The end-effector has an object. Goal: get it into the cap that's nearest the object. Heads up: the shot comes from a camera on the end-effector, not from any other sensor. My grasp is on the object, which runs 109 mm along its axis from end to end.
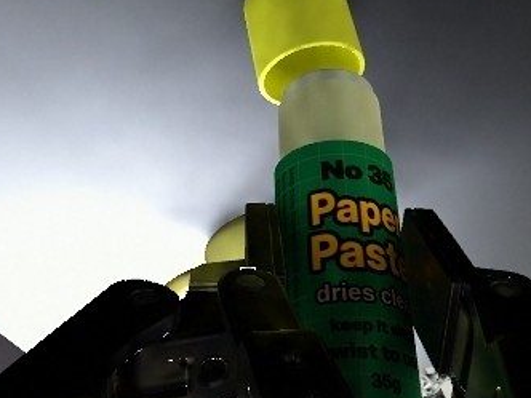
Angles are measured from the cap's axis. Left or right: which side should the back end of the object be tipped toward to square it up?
Right
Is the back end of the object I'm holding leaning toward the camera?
Yes.
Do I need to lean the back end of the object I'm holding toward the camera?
No.
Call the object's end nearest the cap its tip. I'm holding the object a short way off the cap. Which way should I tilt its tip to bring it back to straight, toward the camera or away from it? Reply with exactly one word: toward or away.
toward
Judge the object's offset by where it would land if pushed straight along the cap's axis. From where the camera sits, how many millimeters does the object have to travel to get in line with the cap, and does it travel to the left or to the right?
2.6 mm, to the left
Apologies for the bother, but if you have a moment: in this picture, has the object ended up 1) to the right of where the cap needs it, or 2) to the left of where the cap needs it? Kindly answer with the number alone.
1
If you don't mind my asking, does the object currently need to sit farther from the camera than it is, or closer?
farther
